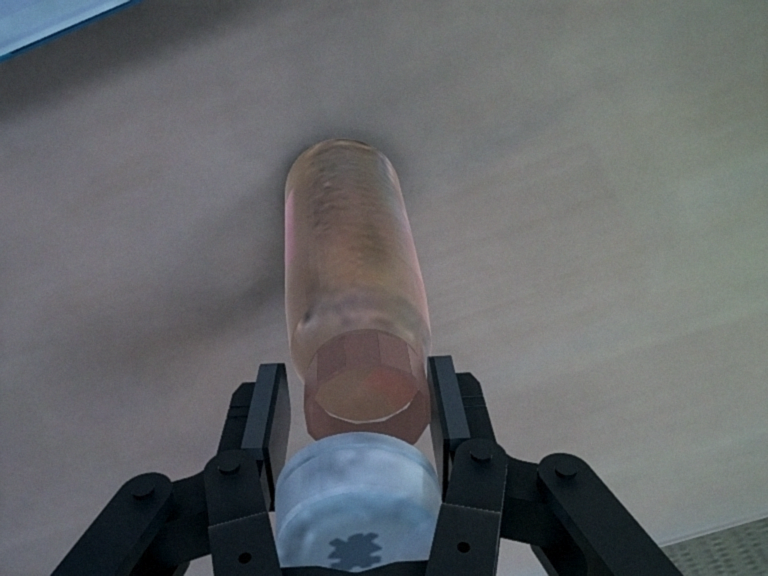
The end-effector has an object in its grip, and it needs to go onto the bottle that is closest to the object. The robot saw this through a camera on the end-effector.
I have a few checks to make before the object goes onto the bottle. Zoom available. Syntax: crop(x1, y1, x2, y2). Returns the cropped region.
crop(230, 266, 540, 576)
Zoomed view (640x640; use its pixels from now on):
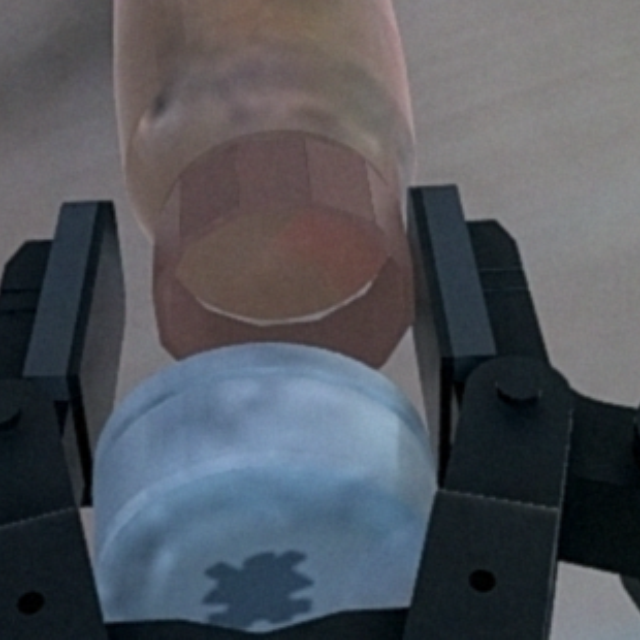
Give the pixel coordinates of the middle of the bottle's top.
(285, 306)
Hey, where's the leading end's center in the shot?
(263, 467)
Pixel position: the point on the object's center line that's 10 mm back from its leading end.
(266, 534)
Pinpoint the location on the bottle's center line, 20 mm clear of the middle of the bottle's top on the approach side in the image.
(292, 419)
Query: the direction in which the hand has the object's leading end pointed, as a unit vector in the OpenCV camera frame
[-0.06, -0.51, 0.86]
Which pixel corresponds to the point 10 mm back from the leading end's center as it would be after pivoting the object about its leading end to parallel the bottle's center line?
(266, 534)
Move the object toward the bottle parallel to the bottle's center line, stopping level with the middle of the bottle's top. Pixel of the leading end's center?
(259, 349)
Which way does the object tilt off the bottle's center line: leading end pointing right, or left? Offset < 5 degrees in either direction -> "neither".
neither
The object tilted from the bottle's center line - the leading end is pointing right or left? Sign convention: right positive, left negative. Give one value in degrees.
0
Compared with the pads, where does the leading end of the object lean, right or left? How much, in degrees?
1 degree left
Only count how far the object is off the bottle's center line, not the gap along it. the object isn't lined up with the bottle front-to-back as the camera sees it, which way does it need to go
forward, toward the camera
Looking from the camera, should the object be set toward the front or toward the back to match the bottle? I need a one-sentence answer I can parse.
It should be set toward the front.
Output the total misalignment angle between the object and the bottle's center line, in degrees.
0
